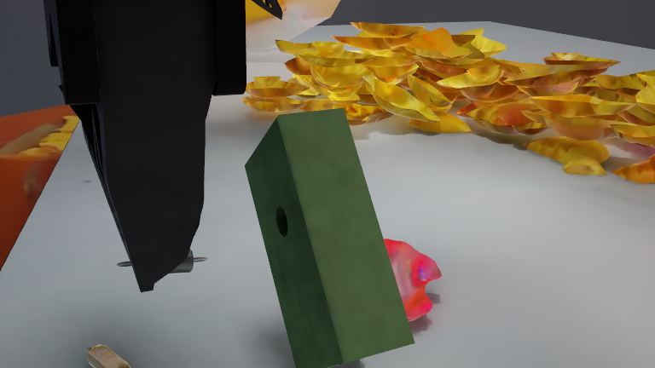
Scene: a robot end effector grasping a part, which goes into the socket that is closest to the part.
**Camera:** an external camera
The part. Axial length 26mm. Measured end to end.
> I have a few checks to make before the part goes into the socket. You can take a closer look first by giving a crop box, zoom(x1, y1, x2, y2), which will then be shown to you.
zoom(70, 138, 300, 368)
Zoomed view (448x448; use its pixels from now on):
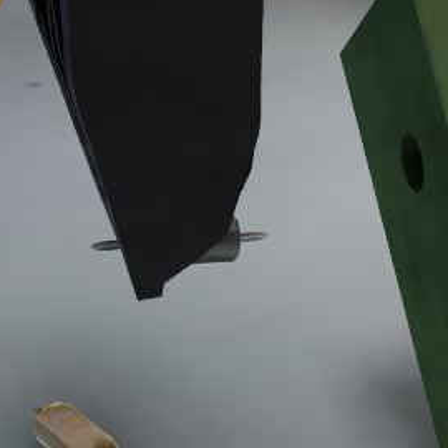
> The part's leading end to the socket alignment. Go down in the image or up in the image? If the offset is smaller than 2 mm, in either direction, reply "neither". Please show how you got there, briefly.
Leading end at [269, 235], socket at [412, 162]
Gap along the axis ≈ 24.6 mm
Pushed straight in, it lands at [419, 206]
Its miss has a component of 44.7 px down in the image
Scale that way ≈ 6.28 px/mm
Offset = 44.7 / 6.28 = 7.1 mm
Answer: Up
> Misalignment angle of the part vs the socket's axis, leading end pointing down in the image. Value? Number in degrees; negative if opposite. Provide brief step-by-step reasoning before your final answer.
Leading end at [269, 235]
20 mm back along its center line: [135, 244]
If it were straight, that would be at [135, 261]
The difference has a component of 17.7 px up in the image
At about 6.92 px/mm, that's 17.7 / 6.92 = 2.6 mm
Its rear end leans asin(2.6 / 20) = 7° that way, so its leading end points down in the image
Answer: 7
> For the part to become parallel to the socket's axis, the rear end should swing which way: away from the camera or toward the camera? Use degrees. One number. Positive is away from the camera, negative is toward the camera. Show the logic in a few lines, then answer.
If it were straight, the part would be seen about 76° from end-on
It's seen about 73° from end-on
Its rear end leans 76 - 73 = 3° toward the camera, so its leading end points away from the camera
Answer: 3
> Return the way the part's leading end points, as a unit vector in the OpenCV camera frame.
[0.89, -0.01, 0.45]
